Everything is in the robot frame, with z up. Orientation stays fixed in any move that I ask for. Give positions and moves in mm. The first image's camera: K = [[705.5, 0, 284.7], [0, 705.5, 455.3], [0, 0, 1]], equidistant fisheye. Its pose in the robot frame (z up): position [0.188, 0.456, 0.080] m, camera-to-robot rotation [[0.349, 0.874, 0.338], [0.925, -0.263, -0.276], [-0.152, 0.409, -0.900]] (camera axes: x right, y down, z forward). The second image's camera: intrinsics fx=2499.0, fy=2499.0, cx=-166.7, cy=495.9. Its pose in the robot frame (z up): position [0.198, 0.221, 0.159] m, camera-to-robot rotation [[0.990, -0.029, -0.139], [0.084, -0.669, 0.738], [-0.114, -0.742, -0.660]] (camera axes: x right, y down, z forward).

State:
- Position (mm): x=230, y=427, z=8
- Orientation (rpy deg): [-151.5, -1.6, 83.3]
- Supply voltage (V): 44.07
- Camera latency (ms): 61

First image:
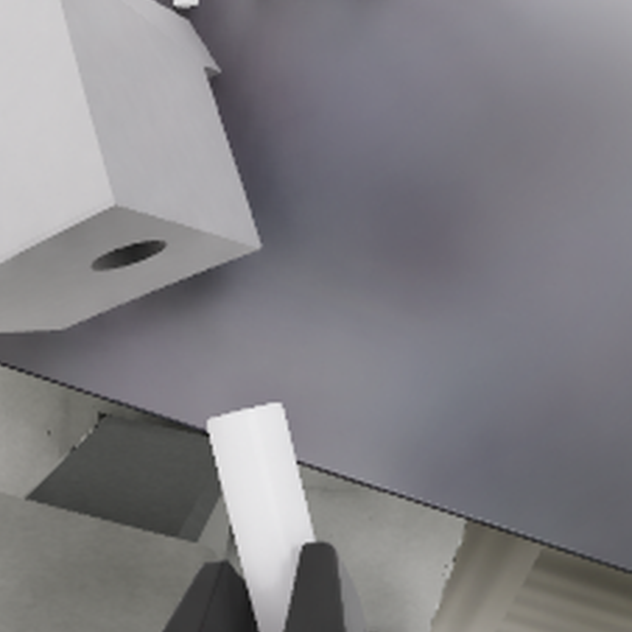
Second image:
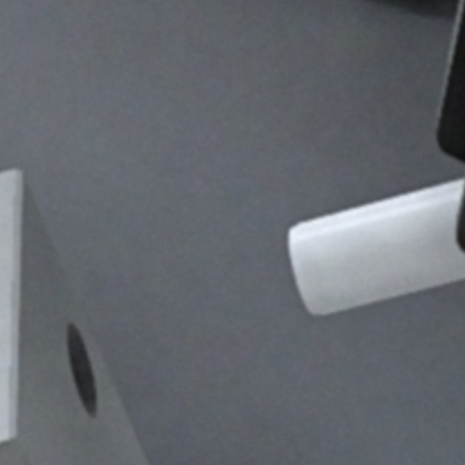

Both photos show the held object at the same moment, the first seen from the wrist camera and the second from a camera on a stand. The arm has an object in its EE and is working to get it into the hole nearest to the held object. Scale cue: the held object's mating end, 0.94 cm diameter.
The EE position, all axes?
x=230, y=427, z=8

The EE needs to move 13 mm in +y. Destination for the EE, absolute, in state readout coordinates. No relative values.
x=230, y=440, z=8
